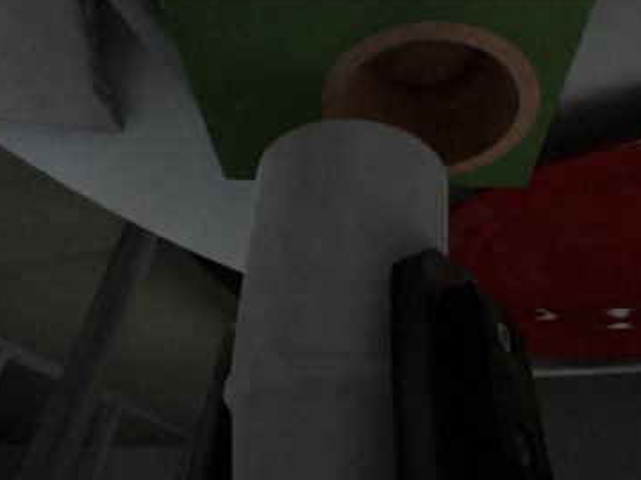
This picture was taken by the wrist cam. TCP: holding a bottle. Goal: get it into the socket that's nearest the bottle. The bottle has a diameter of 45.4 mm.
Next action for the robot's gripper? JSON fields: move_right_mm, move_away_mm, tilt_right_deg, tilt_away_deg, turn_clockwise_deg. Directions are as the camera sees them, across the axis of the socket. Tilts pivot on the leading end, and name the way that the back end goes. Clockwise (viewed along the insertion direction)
{"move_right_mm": 18.6, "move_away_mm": -2.9, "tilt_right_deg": -1, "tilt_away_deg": 0, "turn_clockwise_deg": 0}

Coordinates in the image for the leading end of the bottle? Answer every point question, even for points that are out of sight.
x=352, y=184

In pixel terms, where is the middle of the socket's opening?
x=427, y=111

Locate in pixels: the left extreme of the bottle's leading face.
x=259, y=183

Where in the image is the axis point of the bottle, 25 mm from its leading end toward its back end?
x=345, y=280

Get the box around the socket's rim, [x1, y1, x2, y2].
[339, 39, 519, 167]

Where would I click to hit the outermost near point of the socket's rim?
x=433, y=39

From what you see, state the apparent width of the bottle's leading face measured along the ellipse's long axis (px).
189

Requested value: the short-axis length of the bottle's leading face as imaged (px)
116

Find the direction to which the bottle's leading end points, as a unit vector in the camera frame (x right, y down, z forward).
[0.06, -0.73, 0.68]

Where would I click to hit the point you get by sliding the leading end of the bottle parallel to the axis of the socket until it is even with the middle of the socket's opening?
x=357, y=118
